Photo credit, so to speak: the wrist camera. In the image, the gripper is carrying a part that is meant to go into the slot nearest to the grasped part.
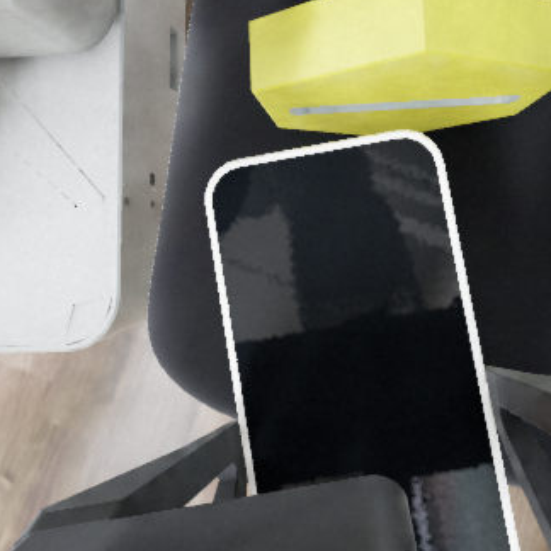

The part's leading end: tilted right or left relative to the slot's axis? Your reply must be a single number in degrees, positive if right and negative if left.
-7
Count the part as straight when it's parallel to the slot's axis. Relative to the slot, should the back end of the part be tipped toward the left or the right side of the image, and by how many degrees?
Toward the left side, 7 degrees
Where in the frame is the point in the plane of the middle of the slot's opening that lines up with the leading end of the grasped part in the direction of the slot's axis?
(314, 91)
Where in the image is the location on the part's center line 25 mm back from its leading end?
(330, 220)
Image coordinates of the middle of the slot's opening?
(403, 105)
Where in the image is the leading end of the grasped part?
(317, 145)
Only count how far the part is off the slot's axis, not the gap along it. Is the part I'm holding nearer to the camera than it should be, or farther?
It's nearer than it should be.
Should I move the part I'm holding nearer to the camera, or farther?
I should move it farther.
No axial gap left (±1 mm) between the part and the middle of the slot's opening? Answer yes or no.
No
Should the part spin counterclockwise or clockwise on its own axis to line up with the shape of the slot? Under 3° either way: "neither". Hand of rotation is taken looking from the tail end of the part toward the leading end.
neither
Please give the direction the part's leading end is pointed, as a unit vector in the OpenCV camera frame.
[-0.17, -0.98, 0.08]
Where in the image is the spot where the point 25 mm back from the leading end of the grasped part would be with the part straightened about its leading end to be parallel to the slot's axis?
(320, 221)
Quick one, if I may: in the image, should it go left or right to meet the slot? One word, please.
right
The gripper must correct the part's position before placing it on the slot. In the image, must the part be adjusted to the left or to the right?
To the right
